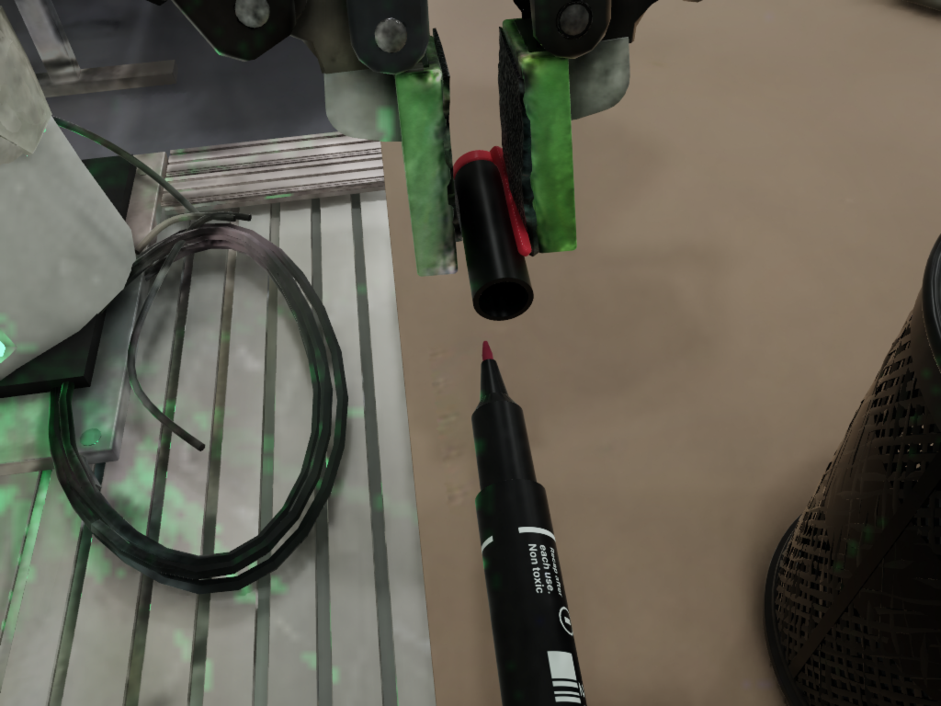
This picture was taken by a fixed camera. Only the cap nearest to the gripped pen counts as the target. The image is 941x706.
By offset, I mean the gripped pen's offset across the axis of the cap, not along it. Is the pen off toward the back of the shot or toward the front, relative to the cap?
Toward the back

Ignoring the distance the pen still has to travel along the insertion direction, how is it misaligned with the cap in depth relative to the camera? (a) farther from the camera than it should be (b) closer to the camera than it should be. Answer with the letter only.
a

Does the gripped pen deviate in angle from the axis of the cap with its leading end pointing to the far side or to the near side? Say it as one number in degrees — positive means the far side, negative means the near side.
-1

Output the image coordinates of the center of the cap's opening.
(503, 299)

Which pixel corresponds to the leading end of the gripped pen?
(485, 341)

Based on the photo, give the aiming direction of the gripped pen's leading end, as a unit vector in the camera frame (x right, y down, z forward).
[-0.11, -0.77, 0.63]

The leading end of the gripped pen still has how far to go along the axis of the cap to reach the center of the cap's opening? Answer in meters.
0.006 m

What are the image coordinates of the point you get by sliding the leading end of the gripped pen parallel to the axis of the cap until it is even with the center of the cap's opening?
(480, 317)
